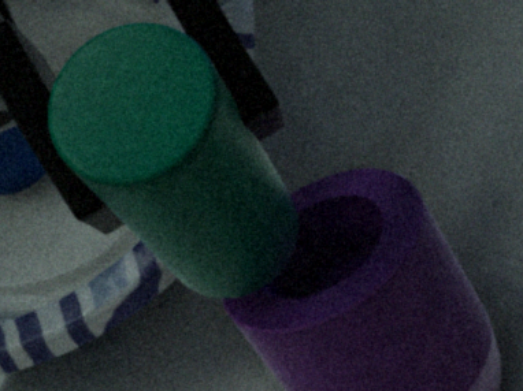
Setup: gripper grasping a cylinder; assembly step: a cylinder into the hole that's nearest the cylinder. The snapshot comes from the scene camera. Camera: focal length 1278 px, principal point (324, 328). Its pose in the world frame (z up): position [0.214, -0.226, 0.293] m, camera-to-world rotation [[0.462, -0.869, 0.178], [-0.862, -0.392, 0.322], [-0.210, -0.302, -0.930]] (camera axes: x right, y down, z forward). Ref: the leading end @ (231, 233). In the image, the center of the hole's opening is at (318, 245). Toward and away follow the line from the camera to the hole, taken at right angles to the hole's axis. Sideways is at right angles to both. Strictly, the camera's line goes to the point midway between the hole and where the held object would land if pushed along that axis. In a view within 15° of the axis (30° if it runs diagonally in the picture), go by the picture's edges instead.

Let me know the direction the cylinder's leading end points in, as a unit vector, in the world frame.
[0.02, 0.03, -1.00]
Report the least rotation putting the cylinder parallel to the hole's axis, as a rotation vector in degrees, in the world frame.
[-29, 16, 0]
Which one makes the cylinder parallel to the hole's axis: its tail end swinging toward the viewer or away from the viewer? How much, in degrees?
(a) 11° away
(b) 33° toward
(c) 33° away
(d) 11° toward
c
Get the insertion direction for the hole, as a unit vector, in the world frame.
[-0.25, -0.45, -0.86]
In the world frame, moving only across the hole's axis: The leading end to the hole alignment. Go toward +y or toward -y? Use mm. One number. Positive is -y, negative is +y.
+7.9
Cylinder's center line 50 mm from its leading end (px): (151, 129)
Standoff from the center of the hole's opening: 13.2 mm
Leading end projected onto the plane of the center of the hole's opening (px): (262, 277)
